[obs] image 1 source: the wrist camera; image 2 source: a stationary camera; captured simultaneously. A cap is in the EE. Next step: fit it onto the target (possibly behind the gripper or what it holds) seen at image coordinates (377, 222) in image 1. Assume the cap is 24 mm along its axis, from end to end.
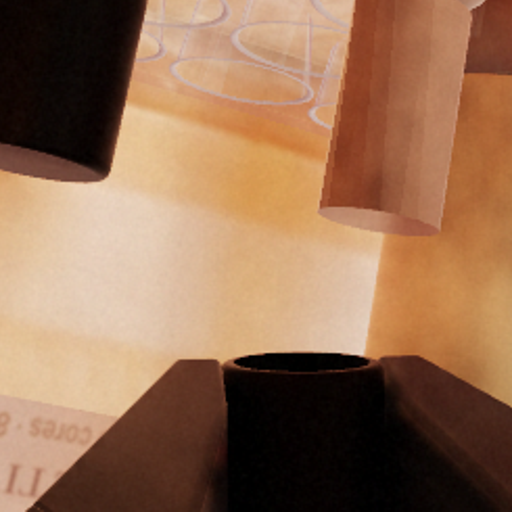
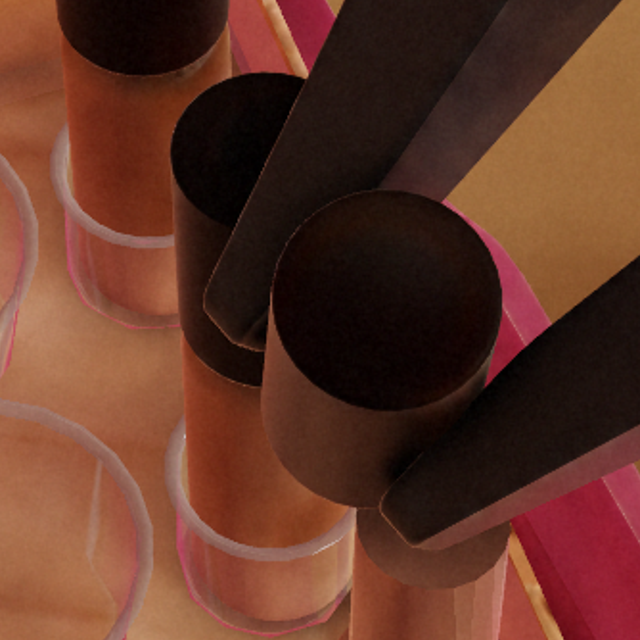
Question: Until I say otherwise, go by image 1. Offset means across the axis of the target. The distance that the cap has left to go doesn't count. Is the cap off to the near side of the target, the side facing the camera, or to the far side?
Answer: far
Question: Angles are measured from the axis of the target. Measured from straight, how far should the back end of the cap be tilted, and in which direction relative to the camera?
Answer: 11°, toward the camera
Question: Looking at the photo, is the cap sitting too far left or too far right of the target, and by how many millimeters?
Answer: Too far left, 4.6 mm
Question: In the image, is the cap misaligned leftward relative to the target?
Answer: Yes
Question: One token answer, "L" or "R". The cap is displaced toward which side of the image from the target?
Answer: L
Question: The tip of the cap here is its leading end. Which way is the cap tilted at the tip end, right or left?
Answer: Left
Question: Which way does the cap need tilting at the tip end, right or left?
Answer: Right
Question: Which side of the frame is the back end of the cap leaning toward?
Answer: Right
